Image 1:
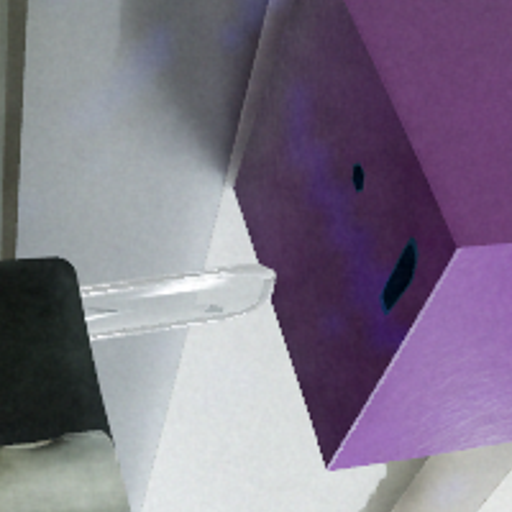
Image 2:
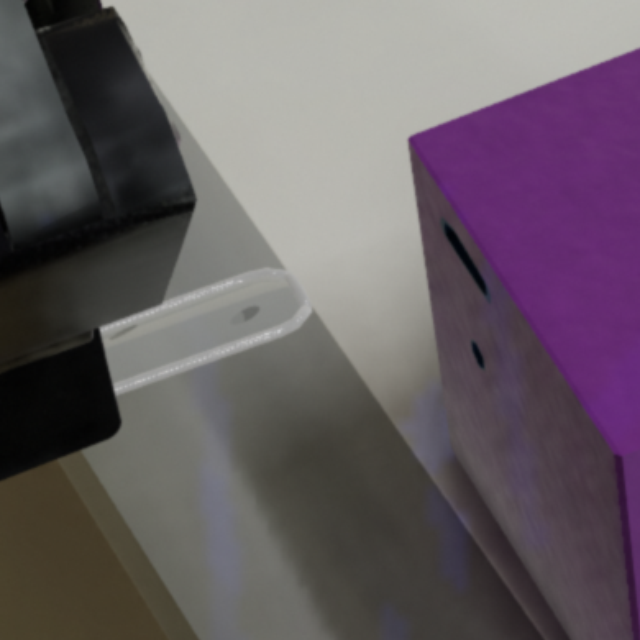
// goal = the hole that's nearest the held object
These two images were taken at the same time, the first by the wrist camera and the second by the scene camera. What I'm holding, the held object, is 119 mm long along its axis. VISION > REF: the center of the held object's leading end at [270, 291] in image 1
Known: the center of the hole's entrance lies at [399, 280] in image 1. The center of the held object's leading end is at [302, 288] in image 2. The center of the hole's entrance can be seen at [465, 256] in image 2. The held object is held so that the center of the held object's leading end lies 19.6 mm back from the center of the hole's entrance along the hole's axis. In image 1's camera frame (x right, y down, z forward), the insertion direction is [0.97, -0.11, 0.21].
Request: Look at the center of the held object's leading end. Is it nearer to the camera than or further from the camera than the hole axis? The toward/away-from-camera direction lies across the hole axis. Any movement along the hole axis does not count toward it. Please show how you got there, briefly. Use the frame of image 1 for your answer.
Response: Image 1: leading end at [270, 291], hole at [399, 280]
Image 2: leading end at [302, 288], hole at [465, 256]
Let g be the gap along the axis, d the offset away from image 1's camera, and s the offset downward in image 1
s ≈ -0.3 mm
In image 1 it looks 15.9 mm out along the axis: 0.9 g + 0.44 d = 15.9
In image 2 it looks -3.5 mm across the axis (down is positive): 0.99 d - 0.17 s = -3.5
Solving: g = 19.4 mm, d = -3.6 mm
So: nearer
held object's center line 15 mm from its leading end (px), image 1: [153, 304]
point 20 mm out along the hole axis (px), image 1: [257, 295]
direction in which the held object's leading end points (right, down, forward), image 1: [0.97, -0.12, 0.22]
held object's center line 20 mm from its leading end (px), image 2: [145, 345]
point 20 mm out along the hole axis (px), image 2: [311, 316]
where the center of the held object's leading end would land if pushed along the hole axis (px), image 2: [452, 229]
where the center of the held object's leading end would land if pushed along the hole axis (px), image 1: [411, 276]
